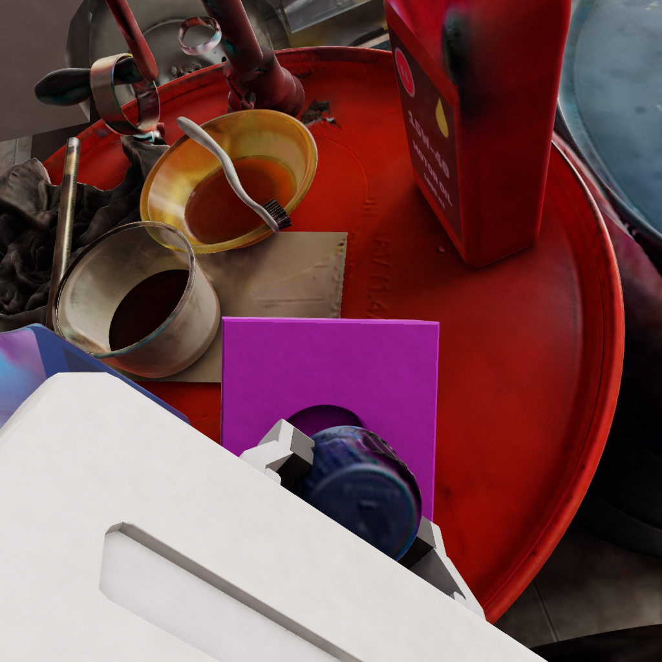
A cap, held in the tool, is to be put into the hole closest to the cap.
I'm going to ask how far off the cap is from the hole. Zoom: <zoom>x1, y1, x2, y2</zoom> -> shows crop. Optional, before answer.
<zoom>180, 330, 440, 590</zoom>
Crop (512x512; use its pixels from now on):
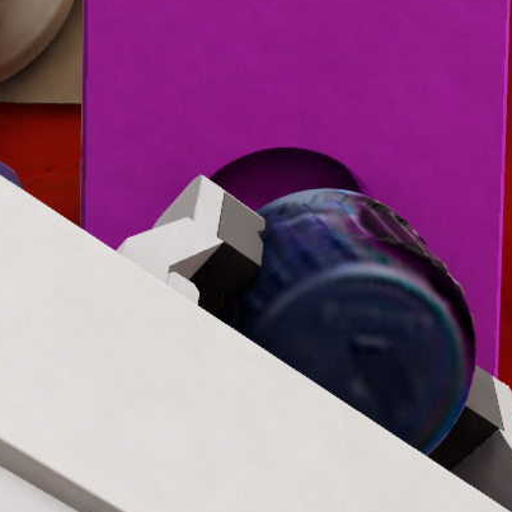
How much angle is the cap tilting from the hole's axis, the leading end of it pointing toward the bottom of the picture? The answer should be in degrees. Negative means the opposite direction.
-1
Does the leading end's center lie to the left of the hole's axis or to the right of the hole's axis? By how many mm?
right, 0.3 mm
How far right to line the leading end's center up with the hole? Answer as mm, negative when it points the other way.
-0.3
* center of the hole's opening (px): (281,257)
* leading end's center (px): (319,310)
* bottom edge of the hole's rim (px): (281,365)
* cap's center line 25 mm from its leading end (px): (353,362)
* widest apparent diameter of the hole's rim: 225 px
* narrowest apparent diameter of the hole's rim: 210 px
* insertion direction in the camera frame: [-0.21, -0.05, 0.98]
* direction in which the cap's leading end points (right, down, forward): [-0.21, -0.07, 0.97]
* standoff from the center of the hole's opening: 36.9 mm
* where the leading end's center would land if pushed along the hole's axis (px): (283,255)
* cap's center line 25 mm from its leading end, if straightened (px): (353,360)
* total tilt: 1°
